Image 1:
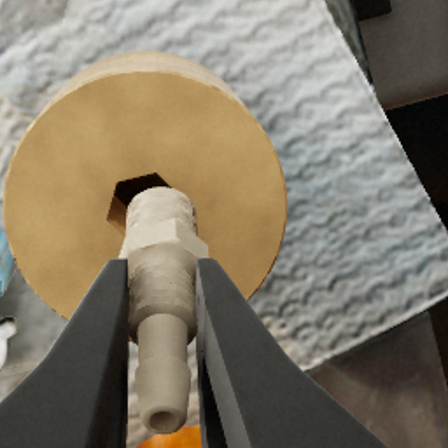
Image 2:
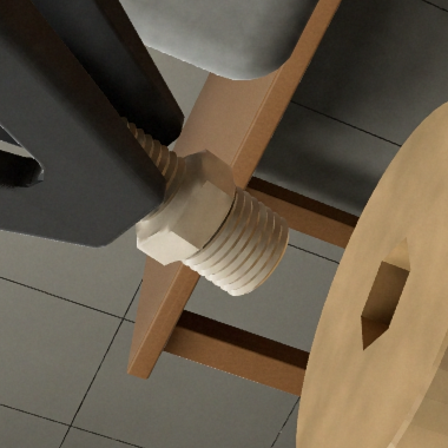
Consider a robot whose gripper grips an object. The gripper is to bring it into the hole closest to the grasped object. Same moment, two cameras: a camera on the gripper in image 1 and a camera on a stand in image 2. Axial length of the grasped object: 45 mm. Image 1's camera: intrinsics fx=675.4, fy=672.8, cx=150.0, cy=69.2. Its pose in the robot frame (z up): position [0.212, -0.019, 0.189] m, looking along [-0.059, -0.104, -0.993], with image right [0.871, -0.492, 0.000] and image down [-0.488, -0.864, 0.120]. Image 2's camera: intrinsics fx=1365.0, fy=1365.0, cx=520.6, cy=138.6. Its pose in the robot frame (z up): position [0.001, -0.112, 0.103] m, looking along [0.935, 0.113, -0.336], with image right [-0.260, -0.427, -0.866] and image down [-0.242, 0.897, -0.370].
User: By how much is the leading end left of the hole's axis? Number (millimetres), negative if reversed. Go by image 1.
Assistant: -3.3
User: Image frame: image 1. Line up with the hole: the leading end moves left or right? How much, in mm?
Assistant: left, 3.3 mm
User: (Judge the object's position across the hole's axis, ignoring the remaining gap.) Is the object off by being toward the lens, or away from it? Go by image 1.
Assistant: Toward the lens, 5.3 mm.
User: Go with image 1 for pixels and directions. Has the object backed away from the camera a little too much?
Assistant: No
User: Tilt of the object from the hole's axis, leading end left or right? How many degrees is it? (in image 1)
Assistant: right, 1°
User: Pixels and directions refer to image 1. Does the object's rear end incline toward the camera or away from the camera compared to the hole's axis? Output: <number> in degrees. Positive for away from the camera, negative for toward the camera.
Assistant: 19
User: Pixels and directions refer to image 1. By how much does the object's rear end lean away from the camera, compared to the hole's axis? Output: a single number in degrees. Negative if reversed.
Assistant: 19
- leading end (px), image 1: (161,213)
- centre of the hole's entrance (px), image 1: (145,210)
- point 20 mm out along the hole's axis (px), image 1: (144,244)
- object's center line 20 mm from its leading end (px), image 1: (162,288)
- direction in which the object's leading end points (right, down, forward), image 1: [0.01, -0.43, 0.90]
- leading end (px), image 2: (260,258)
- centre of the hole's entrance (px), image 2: (384,293)
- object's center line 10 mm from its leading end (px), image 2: (207,221)
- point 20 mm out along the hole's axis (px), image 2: (257,246)
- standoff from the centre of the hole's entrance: 17.8 mm
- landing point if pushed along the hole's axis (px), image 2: (370,298)
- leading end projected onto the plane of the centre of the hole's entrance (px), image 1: (160,186)
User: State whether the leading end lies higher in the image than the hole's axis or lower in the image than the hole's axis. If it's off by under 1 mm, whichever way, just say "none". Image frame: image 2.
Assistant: lower
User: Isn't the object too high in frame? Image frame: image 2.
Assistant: No
